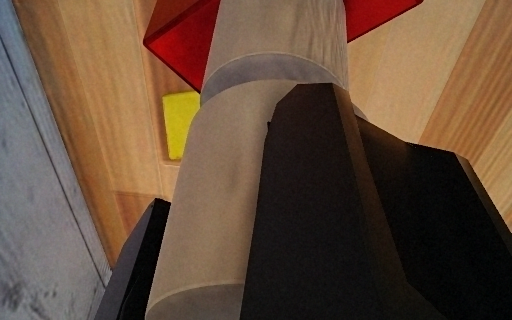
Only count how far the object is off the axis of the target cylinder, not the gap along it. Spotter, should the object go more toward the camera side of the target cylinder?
No

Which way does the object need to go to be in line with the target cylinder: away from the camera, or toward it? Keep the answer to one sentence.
It needs to go away from the camera.

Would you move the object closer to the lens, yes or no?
No

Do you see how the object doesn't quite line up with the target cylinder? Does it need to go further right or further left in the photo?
It needs to go further left.

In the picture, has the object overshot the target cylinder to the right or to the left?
It has overshot to the right.

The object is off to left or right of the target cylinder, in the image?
Right
